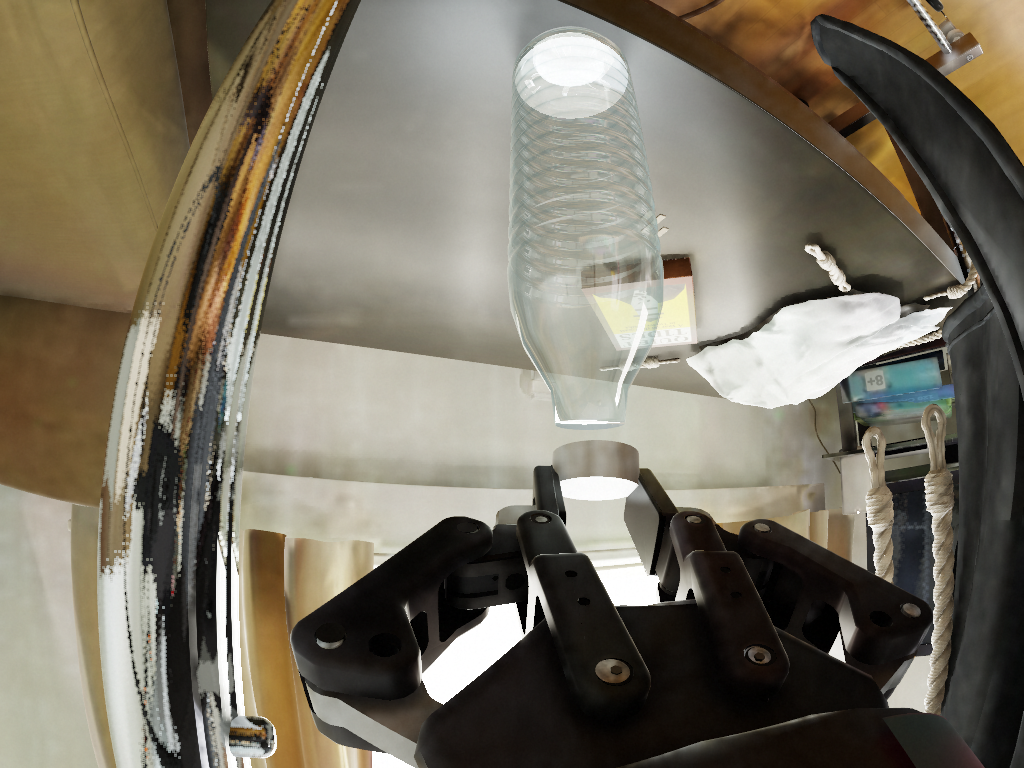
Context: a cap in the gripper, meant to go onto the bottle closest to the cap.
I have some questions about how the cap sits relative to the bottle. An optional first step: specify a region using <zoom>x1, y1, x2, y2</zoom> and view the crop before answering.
<zoom>530, 370, 680, 520</zoom>
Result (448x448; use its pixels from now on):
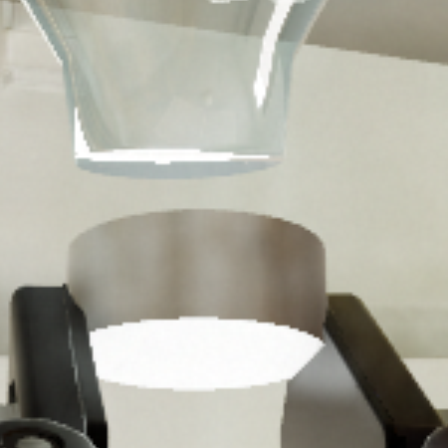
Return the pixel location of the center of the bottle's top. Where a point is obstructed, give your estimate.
(180, 161)
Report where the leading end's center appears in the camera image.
(196, 255)
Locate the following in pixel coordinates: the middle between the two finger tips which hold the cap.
(181, 363)
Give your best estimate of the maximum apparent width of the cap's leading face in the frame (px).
258
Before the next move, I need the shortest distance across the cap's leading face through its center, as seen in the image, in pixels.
86
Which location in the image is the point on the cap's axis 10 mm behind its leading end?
(195, 339)
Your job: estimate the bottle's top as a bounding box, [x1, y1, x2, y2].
[73, 141, 286, 179]
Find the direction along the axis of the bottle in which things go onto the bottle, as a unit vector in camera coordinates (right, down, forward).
[0.01, -0.97, 0.26]
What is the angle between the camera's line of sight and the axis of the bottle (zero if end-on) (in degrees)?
80
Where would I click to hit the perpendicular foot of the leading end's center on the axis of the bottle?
(181, 259)
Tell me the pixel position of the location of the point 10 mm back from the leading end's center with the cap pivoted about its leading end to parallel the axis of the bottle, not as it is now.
(197, 343)
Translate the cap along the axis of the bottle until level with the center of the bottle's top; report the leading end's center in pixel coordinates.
(194, 155)
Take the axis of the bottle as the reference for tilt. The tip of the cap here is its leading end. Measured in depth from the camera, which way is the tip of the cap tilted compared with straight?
Away from the camera
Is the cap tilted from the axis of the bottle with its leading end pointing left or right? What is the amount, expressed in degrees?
1° right
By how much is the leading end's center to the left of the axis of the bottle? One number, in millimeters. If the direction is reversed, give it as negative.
-2
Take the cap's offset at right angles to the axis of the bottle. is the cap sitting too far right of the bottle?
yes
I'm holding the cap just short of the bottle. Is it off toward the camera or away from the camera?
It's off toward the camera.
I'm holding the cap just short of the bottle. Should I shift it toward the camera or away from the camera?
I should shift it away from the camera.
